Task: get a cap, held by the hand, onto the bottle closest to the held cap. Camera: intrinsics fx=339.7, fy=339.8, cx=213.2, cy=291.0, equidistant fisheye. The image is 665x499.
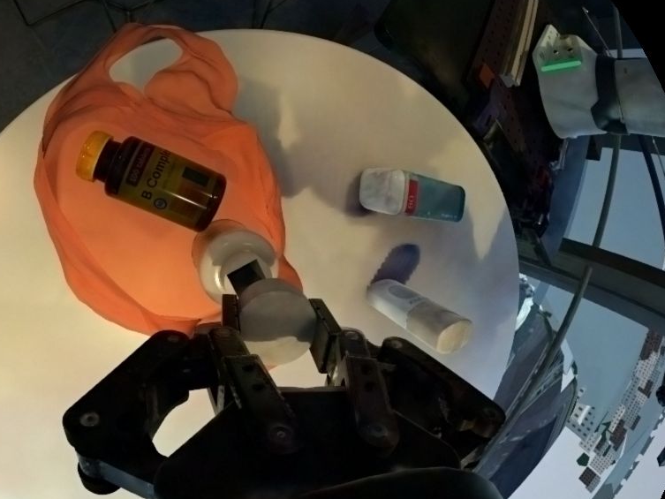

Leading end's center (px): (271, 313)
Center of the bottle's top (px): (248, 281)
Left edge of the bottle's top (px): (223, 282)
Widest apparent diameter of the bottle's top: 50 px
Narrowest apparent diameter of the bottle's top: 46 px
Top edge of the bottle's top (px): (249, 256)
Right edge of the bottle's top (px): (272, 280)
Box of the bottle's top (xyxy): [224, 256, 272, 304]
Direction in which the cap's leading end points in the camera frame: [0.02, -0.38, 0.93]
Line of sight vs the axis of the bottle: 22°
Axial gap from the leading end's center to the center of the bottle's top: 0.043 m
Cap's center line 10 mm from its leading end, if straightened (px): (277, 321)
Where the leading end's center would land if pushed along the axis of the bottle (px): (250, 287)
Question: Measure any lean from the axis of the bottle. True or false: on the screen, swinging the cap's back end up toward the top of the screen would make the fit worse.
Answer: False
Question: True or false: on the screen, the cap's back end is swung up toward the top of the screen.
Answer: False
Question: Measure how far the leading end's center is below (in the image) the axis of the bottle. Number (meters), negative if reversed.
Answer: 0.004
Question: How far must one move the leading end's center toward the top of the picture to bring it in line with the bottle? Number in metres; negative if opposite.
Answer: 0.004
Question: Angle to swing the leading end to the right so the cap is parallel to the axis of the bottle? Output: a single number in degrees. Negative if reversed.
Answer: -10
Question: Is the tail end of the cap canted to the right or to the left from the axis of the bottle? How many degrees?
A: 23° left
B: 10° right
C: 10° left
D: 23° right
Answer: C
